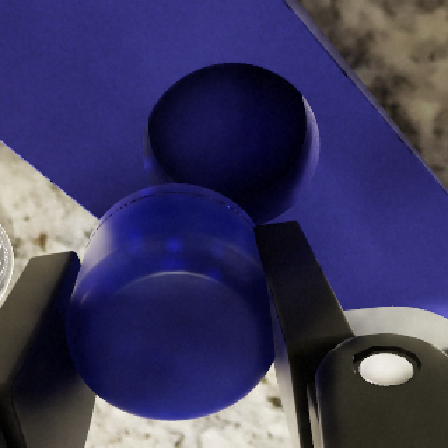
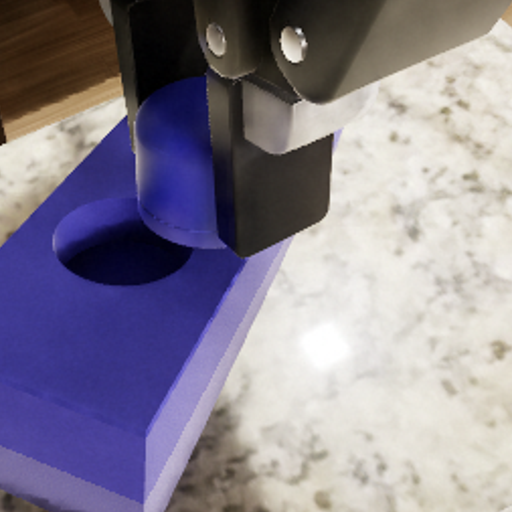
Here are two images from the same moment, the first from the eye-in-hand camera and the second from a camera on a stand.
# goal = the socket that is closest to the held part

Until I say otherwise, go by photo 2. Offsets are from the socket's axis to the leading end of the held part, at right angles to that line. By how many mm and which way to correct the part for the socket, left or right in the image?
18.5 mm left
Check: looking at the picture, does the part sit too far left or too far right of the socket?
Too far right
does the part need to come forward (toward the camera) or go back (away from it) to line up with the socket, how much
back, 2.7 mm
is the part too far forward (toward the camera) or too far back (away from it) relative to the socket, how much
too far forward, 2.7 mm
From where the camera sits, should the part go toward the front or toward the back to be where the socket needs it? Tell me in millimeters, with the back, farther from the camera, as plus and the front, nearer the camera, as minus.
+2.7 mm
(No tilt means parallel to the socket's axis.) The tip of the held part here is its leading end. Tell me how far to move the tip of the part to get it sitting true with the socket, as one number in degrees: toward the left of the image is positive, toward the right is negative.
4°
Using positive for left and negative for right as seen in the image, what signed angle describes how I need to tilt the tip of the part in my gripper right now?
4°
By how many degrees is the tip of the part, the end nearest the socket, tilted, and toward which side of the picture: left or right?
4° to the right
